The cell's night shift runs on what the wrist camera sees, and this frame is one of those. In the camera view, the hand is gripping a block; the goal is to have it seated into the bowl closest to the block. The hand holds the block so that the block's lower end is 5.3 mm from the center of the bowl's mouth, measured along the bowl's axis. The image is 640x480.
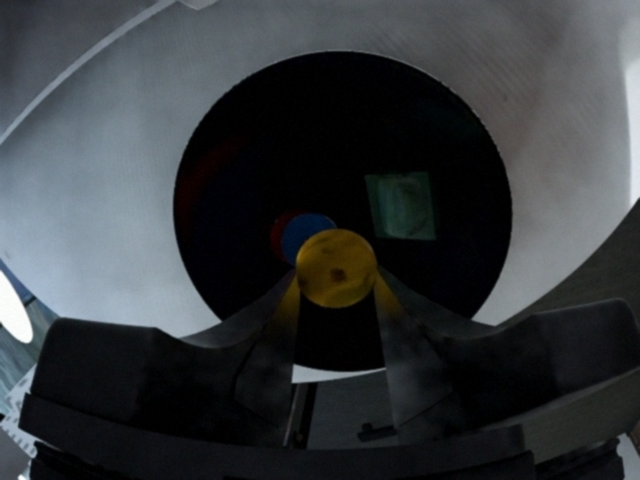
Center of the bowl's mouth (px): (337, 242)
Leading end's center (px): (335, 263)
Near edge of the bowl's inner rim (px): (365, 56)
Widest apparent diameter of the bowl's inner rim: 334 px
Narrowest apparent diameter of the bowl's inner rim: 312 px
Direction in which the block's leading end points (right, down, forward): [-0.01, -0.44, 0.90]
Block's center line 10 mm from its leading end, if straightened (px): (334, 274)
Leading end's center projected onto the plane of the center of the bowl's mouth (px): (336, 258)
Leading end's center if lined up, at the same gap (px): (336, 247)
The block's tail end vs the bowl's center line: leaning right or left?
Right
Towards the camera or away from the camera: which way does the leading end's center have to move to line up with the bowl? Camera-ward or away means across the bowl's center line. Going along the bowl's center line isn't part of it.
Towards
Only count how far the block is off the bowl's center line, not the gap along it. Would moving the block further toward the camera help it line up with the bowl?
Yes
